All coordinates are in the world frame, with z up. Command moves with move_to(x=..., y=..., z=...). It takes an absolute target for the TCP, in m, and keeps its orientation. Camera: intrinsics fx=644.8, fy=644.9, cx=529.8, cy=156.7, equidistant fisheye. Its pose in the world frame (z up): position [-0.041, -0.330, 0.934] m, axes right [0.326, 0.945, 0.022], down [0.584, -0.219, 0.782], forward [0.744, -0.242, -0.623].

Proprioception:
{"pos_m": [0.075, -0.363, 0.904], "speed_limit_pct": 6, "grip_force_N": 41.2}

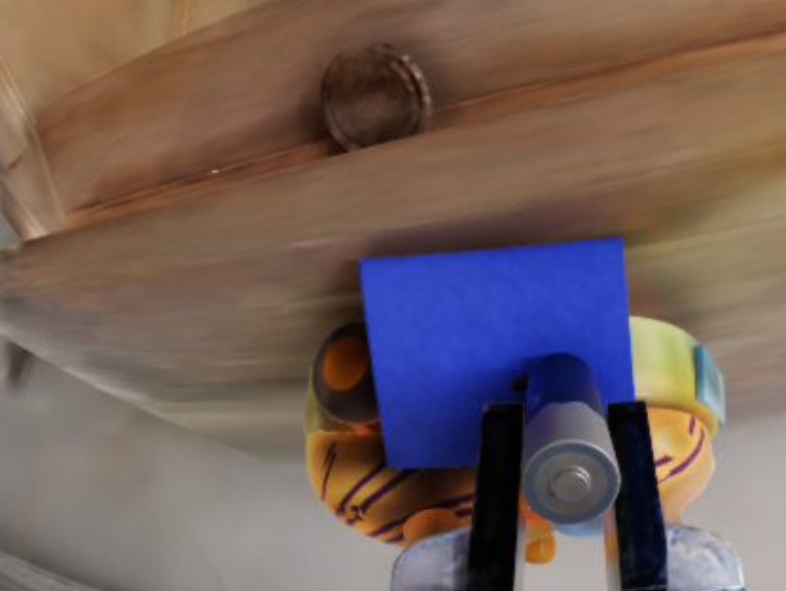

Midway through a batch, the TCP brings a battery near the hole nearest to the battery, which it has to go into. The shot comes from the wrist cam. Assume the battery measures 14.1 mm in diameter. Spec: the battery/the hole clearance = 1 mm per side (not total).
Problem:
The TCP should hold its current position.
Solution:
move_to(x=0.075, y=-0.363, z=0.904)
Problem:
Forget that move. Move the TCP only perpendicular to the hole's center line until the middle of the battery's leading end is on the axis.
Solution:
move_to(x=0.078, y=-0.363, z=0.908)
